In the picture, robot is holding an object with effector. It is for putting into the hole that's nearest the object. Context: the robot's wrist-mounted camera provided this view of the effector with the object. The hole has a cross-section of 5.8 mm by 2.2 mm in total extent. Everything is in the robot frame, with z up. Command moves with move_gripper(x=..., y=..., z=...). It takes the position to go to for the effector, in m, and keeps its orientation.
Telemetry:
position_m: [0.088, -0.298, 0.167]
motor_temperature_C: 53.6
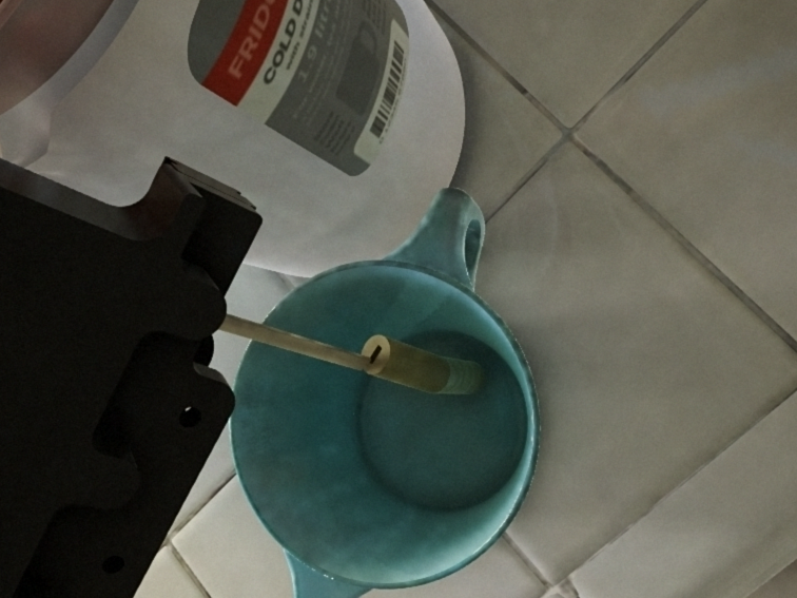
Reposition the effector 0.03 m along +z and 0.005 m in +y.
move_gripper(x=0.088, y=-0.293, z=0.197)

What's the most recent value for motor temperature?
53.6 C
